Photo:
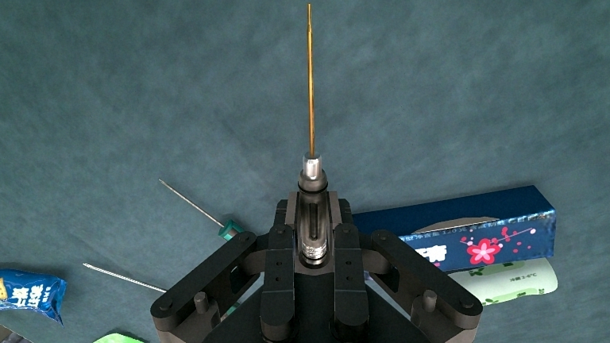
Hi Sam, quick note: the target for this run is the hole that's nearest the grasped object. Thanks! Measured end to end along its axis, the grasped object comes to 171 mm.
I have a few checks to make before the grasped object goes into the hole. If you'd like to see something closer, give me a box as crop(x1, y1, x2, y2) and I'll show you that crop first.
crop(260, 190, 370, 300)
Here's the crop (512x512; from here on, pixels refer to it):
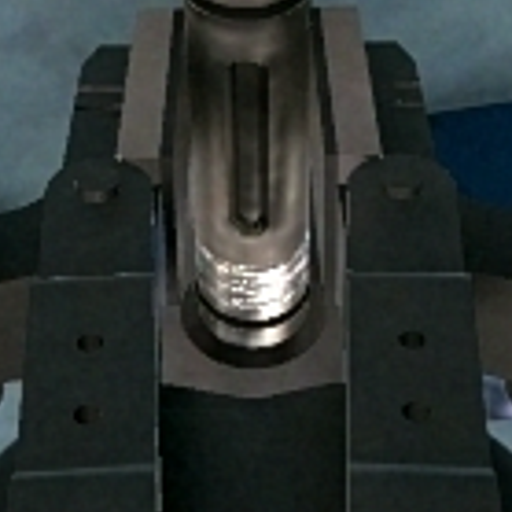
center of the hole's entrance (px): (253, 309)
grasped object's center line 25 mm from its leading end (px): (251, 200)
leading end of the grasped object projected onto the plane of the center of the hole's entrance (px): (253, 312)
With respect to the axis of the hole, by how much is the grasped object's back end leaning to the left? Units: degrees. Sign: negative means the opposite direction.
0
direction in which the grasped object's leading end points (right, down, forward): [0.03, 0.80, 0.60]
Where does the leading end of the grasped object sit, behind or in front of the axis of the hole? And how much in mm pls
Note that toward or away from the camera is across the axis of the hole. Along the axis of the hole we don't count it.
1 mm in front
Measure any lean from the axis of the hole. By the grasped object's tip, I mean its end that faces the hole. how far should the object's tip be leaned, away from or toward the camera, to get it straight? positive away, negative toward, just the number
-3°
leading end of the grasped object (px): (253, 308)
